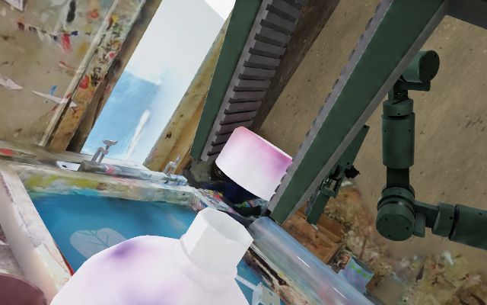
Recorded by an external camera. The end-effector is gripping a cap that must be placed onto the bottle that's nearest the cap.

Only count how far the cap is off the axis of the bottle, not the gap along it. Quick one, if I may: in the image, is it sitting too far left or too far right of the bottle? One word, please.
left
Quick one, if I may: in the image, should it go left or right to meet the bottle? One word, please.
right
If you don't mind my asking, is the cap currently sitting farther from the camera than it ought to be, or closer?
farther
